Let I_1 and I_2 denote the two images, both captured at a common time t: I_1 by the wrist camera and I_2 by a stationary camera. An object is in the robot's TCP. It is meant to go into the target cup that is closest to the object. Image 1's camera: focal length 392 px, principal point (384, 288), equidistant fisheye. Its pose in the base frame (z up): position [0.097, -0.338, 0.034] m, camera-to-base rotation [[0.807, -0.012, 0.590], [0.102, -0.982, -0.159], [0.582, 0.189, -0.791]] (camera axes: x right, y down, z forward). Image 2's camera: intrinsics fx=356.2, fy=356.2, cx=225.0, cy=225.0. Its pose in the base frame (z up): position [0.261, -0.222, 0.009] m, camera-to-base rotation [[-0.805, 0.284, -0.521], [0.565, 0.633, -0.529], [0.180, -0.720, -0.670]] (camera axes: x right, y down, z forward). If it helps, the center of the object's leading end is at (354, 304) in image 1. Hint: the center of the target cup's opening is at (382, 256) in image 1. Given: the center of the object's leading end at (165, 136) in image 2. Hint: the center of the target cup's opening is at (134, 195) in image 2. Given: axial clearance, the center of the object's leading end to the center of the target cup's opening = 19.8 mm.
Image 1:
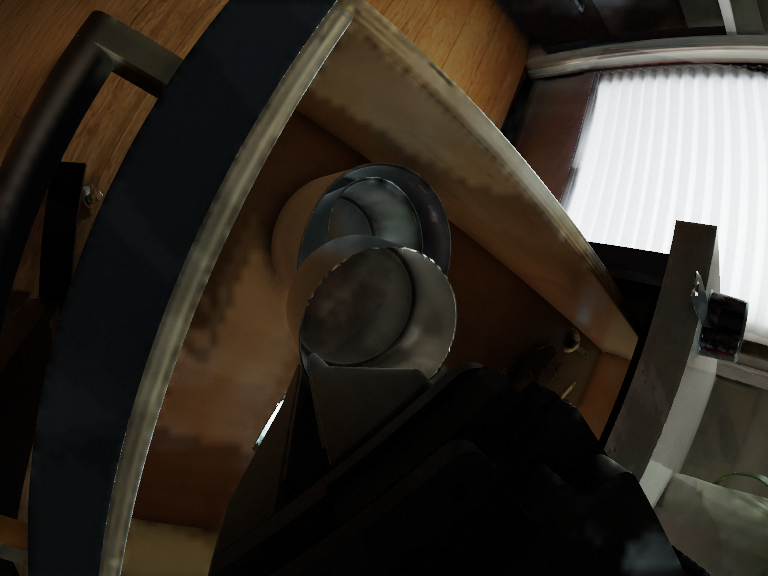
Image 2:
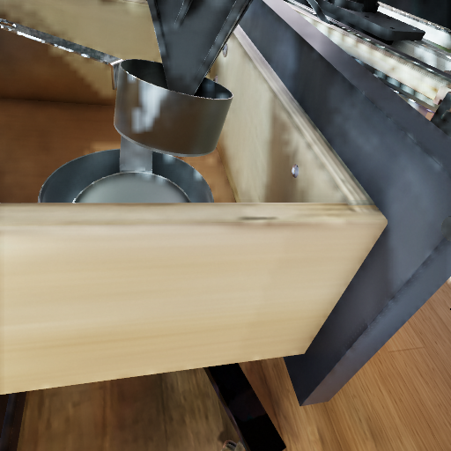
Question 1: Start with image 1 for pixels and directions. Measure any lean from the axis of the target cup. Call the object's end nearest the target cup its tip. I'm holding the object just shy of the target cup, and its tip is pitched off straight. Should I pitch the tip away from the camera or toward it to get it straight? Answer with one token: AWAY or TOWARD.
TOWARD
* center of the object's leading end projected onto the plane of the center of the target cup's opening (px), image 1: (330, 293)
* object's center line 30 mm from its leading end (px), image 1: (386, 332)
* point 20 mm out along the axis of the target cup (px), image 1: (410, 262)
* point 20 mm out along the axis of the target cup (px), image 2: (134, 162)
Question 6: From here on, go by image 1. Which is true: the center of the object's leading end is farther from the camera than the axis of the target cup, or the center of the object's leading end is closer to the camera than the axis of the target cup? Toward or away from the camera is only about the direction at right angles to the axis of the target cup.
closer
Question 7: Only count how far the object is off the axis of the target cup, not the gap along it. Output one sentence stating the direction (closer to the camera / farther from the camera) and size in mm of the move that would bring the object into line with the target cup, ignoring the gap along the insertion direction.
Move it 20 mm farther from the camera.
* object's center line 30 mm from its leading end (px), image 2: (178, 78)
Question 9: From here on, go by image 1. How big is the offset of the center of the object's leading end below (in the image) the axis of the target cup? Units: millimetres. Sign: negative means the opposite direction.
22
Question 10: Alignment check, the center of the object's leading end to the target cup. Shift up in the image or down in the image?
up
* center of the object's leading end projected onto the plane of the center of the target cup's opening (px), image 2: (162, 167)
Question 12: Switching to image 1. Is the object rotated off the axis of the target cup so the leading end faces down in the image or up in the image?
up
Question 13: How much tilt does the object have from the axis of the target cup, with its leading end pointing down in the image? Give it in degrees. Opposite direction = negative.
-7
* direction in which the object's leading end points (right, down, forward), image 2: [-0.30, 0.81, 0.50]
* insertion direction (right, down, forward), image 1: [-0.58, -0.19, 0.79]
